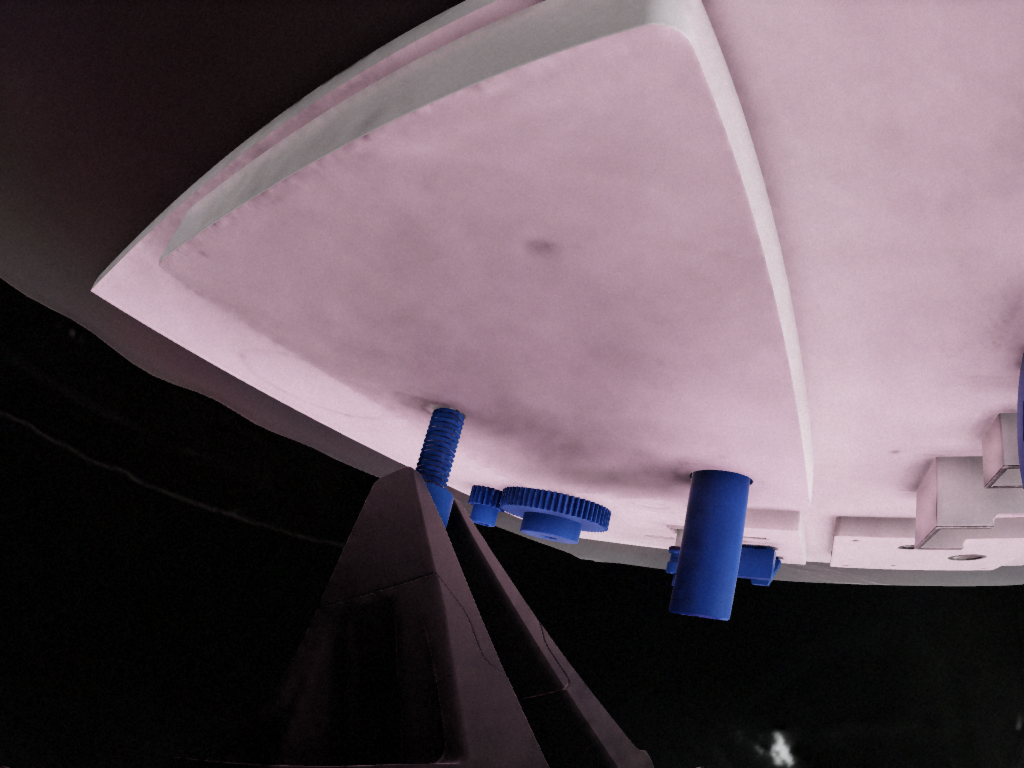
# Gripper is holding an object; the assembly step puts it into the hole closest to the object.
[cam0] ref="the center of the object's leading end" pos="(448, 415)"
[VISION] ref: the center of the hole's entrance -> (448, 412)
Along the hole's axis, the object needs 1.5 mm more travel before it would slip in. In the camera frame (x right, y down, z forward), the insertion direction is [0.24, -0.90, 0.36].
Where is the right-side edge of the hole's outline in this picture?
(465, 417)
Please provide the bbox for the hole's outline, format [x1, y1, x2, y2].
[431, 405, 465, 419]
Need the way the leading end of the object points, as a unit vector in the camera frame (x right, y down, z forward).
[0.19, -0.83, 0.53]
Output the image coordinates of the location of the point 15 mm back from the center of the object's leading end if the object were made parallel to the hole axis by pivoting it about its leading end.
(432, 473)
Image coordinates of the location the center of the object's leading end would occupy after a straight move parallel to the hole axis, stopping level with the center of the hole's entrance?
(450, 410)
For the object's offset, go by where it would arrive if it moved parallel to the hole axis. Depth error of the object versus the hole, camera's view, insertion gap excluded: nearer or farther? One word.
nearer
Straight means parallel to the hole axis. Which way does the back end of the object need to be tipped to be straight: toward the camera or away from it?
The back end needs to be tipped away from the camera.
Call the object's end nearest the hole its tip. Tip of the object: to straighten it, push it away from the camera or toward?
Toward
